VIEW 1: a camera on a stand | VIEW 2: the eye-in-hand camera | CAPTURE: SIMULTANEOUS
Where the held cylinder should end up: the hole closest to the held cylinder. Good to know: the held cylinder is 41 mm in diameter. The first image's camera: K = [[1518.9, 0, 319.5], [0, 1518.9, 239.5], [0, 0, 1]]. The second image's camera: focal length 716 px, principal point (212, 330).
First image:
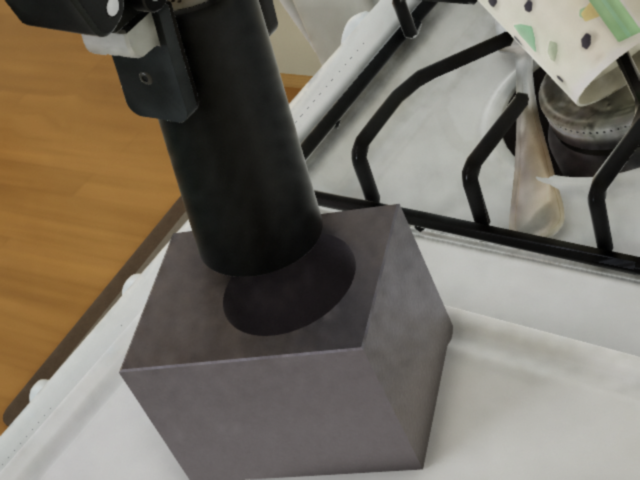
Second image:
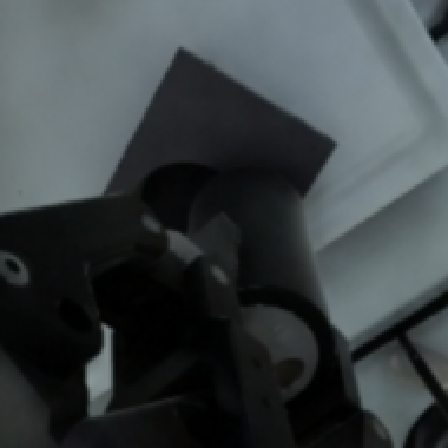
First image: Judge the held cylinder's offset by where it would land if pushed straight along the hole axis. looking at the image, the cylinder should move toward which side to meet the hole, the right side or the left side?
the right side

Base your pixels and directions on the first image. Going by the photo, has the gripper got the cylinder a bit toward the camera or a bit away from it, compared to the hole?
A bit away from the camera, 22 mm.

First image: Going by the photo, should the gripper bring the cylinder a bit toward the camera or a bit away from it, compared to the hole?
A bit toward the camera, 22 mm.

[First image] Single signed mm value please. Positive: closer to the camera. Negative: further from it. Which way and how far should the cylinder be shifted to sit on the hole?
22

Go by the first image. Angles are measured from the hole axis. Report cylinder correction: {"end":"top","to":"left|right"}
{"end":"top","to":"left"}
